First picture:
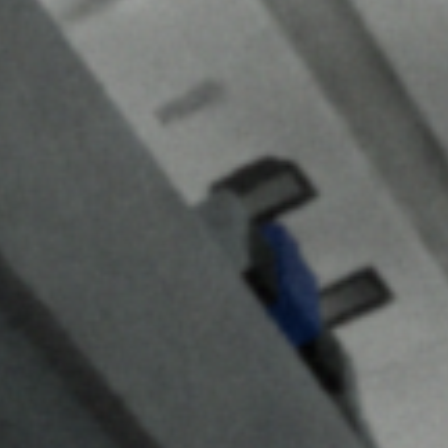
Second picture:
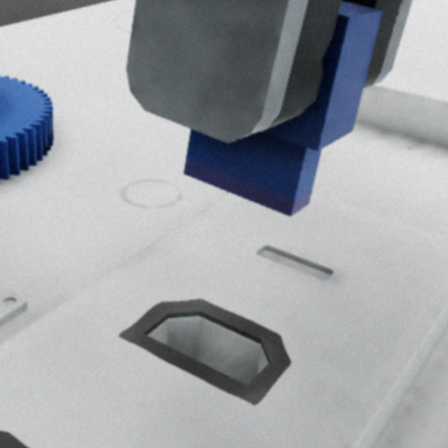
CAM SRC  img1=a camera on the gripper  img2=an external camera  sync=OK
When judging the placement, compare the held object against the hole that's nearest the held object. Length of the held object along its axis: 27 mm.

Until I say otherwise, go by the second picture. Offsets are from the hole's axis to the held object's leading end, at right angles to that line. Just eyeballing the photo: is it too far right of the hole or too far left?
It's too far right.
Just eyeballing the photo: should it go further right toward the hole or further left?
It should go further left.
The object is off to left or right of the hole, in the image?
Right
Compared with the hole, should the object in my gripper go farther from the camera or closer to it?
It should go closer to the camera.
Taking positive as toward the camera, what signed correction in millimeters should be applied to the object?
+2 mm
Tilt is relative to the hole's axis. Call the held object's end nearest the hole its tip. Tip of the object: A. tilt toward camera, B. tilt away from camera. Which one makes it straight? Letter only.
B
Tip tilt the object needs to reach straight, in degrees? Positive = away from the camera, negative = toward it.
+3.9°
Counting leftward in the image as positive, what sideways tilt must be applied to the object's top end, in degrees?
6.3°
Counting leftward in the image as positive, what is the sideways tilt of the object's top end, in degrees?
-6.3°
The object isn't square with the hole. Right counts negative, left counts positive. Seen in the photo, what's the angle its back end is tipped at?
-6.3°
